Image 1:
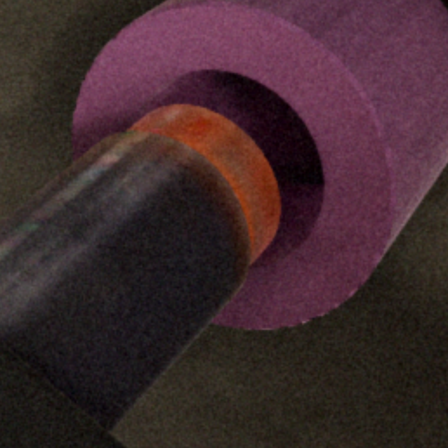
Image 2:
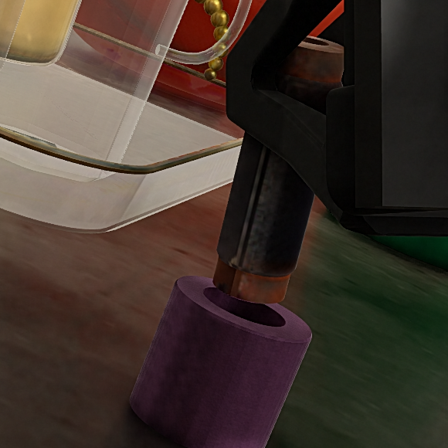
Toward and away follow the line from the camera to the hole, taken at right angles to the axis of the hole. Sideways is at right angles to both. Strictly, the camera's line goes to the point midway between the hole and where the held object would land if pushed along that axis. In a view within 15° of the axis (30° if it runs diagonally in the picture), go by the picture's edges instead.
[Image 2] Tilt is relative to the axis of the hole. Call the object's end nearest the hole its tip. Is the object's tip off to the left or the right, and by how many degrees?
The right, 8°

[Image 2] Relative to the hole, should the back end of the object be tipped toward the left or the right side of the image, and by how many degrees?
Toward the right side, 8 degrees

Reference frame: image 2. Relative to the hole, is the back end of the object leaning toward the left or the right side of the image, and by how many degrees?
Toward the left side, 8 degrees

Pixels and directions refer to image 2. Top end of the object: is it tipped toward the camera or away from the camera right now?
toward
